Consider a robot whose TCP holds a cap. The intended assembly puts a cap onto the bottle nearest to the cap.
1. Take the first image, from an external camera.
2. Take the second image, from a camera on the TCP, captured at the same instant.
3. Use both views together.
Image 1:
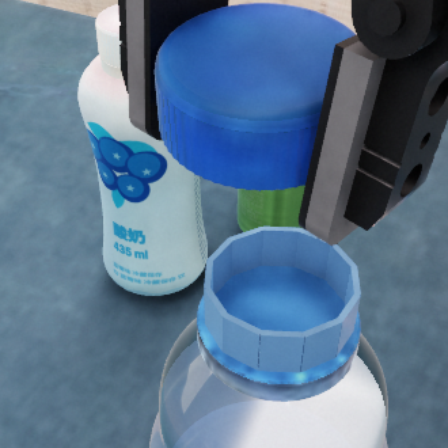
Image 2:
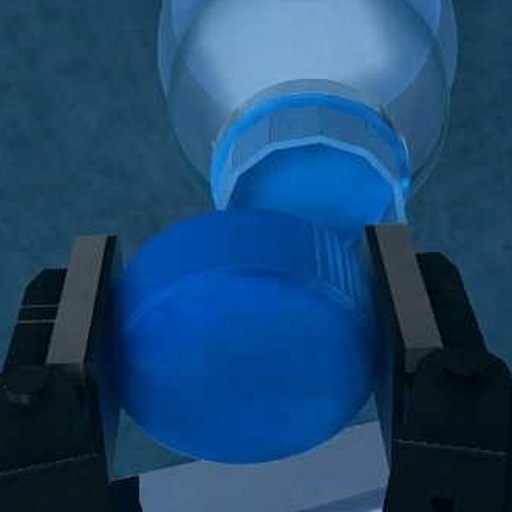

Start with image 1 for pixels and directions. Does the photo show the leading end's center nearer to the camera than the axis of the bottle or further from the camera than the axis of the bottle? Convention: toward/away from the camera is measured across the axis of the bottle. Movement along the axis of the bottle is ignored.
further
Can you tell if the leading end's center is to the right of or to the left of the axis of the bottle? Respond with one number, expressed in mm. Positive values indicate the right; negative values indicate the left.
-6
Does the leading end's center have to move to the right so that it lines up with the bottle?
yes
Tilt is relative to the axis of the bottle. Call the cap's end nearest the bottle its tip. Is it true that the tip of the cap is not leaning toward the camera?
Yes
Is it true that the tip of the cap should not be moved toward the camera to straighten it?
No
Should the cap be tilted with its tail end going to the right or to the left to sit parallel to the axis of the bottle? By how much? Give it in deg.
0 degrees
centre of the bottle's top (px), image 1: (281, 276)
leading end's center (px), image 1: (261, 121)
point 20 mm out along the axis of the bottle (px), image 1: (288, 205)
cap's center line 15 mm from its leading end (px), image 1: (263, 54)
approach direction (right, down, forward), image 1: [0.00, 0.74, 0.67]
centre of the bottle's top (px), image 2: (311, 219)
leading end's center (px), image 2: (243, 309)
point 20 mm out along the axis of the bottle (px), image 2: (314, 283)
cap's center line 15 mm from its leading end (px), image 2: (246, 377)
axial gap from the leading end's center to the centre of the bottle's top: 33 mm
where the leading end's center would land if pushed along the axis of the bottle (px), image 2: (247, 199)
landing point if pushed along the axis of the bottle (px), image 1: (255, 243)
